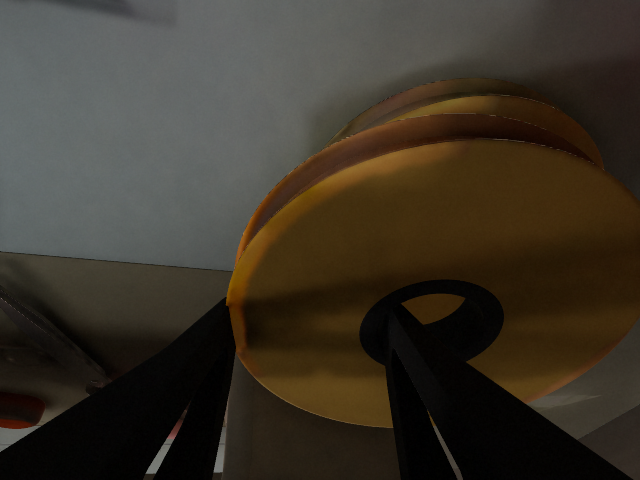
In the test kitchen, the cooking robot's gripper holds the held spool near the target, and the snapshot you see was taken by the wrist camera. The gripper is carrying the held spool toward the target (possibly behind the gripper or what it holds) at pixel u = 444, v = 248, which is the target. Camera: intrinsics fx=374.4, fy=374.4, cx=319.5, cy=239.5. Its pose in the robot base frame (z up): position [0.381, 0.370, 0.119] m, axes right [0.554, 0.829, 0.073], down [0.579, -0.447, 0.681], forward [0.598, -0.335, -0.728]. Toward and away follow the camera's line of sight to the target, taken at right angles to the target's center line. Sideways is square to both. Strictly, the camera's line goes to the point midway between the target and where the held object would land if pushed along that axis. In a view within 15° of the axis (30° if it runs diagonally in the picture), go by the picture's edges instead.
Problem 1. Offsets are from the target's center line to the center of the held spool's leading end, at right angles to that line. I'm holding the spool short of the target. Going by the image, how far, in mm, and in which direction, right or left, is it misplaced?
14.2 mm, left
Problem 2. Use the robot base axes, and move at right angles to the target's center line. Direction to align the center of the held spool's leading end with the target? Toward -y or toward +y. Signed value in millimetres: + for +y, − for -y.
11.9
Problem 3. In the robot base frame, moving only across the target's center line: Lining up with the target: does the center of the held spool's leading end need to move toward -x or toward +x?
+x
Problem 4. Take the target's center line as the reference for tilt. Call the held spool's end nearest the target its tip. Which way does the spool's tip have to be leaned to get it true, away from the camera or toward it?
Toward
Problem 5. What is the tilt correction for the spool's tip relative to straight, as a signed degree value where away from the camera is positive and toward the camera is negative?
-7°
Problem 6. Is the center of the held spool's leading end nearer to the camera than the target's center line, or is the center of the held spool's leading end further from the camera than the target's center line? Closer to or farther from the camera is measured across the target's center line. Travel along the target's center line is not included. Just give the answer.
Nearer
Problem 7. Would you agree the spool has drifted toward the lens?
Yes
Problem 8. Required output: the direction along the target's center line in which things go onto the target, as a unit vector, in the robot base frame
[0.00, 0.00, -1.00]
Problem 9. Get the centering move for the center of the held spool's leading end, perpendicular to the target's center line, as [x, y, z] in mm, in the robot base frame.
[16.8, 11.9, 0.0]
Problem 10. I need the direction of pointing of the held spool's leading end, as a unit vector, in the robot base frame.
[0.12, 0.00, -0.99]
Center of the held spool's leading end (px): (419, 293)
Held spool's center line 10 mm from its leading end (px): (426, 316)
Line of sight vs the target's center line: 49°
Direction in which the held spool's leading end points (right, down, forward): [-0.01, -0.61, 0.79]
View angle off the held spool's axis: 48°
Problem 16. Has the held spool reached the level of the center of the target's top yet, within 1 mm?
No
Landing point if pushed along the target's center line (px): (400, 237)
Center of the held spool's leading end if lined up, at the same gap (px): (469, 303)
